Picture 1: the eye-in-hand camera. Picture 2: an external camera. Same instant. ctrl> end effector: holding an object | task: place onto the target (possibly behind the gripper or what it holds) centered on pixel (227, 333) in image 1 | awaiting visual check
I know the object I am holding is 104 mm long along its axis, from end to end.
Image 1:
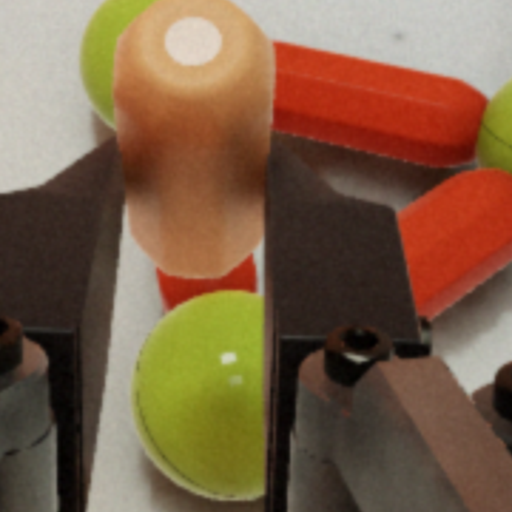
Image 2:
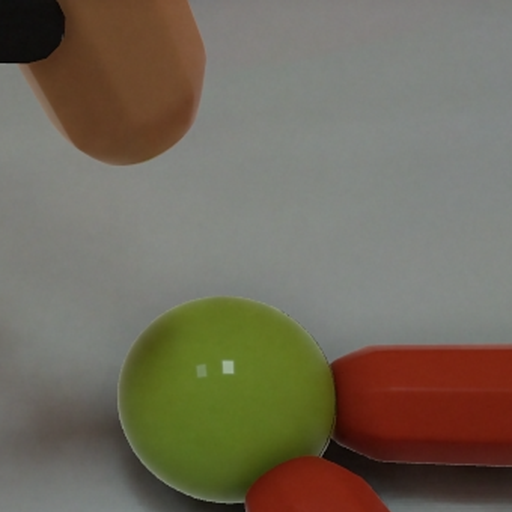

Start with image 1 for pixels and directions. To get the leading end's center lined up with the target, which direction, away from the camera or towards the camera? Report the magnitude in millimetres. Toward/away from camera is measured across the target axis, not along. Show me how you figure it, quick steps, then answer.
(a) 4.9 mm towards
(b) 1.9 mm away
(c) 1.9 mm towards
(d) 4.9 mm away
Image 1: leading end at (199, 303), target at (227, 333)
Image 2: leading end at (211, 269), target at (223, 336)
Let g be the gap along the axis, d the offset away from image 1's camera, and s the offset to the right in image 1
s ≈ -3.9 mm
In image 1 it looks 4.7 mm out along the axis: 0.59 g + 0.81 d + 0.01 s = 4.7
In image 2 it looks -1.7 mm across the axis (right is positive): 1.0 d - 0.06 s = -1.7
Solving: g = 10.7 mm, d = -1.9 mm
Final answer: b
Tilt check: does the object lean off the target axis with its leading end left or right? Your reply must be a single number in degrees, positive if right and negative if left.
-2
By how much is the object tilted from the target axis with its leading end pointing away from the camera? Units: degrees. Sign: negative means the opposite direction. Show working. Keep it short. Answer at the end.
If it were straight, the object would be seen about 38° from end-on
It's seen about 21° from end-on
Its tail end leans 38 - 21 = 17° towards the camera, so its leading end points away from the camera
Final answer: 17
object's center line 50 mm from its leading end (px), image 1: (195, 156)
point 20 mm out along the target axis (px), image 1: (221, 253)
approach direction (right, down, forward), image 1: [0.08, 0.69, 0.72]
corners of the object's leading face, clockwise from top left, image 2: (119, 274), (231, 195), (322, 262), (188, 352)
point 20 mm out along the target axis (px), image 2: (224, 243)
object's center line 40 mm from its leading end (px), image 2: (100, 37)
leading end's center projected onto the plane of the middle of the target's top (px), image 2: (211, 315)
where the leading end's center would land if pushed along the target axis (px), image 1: (203, 345)
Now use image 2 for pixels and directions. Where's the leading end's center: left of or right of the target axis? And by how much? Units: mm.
left, 1.7 mm
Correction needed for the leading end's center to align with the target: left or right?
right
